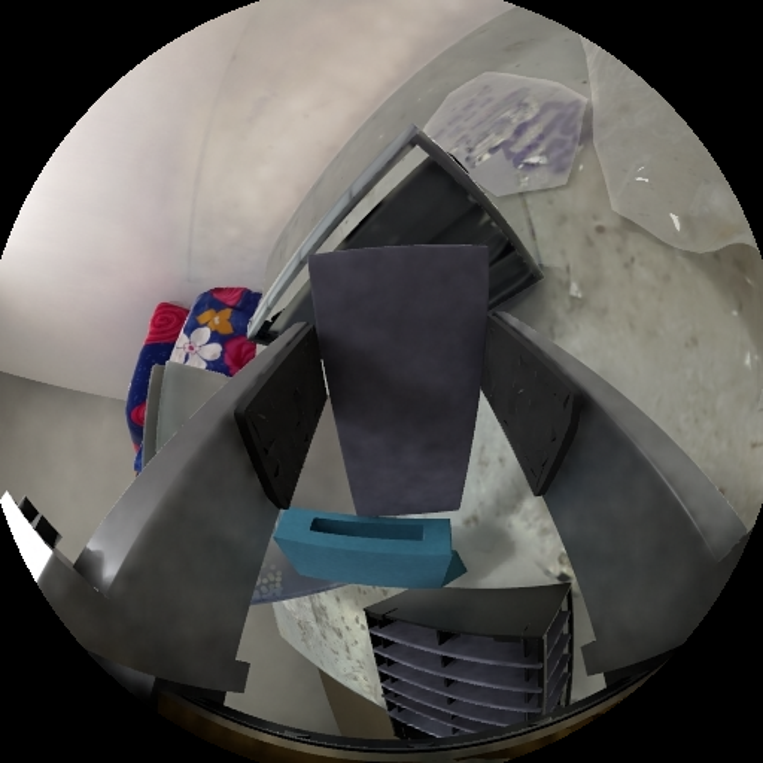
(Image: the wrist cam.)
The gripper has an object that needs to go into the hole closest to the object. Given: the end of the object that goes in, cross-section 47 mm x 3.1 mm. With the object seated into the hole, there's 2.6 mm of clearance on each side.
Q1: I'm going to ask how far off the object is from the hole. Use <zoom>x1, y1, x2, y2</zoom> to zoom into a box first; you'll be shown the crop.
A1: <zoom>170, 180, 610, 620</zoom>
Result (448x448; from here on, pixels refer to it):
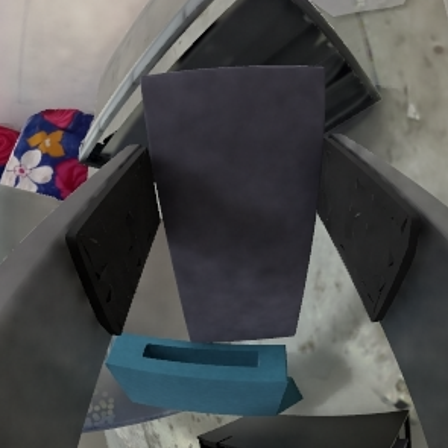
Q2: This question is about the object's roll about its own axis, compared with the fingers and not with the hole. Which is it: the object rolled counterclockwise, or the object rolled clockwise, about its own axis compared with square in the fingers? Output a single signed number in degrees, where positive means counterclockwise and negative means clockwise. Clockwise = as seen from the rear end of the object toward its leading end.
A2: 1
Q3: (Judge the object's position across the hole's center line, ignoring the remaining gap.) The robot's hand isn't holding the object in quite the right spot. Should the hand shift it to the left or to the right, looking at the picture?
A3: It should shift it to the left.
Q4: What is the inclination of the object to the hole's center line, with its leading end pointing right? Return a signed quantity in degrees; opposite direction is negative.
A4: 1
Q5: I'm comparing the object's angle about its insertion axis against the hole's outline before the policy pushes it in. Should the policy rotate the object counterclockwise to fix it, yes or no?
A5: No.
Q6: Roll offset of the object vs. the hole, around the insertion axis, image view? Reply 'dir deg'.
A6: ccw 6
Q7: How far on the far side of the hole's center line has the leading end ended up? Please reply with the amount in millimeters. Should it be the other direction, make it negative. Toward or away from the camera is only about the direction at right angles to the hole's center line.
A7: 5
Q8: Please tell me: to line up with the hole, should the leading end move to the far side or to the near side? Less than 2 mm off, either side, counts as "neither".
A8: Near side
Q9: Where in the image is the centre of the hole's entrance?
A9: (200,356)
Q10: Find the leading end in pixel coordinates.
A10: (243,339)
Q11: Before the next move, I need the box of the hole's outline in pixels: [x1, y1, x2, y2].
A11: [141, 342, 260, 367]
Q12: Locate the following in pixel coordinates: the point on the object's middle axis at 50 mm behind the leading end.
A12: (241,254)
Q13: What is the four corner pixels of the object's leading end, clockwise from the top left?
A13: (191,338), (293,332), (294,336), (190,343)
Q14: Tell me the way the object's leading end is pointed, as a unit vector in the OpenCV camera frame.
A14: [0.07, 0.87, 0.49]
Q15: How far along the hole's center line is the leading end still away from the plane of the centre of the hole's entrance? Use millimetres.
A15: 3 mm
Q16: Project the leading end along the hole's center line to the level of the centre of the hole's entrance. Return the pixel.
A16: (242,343)
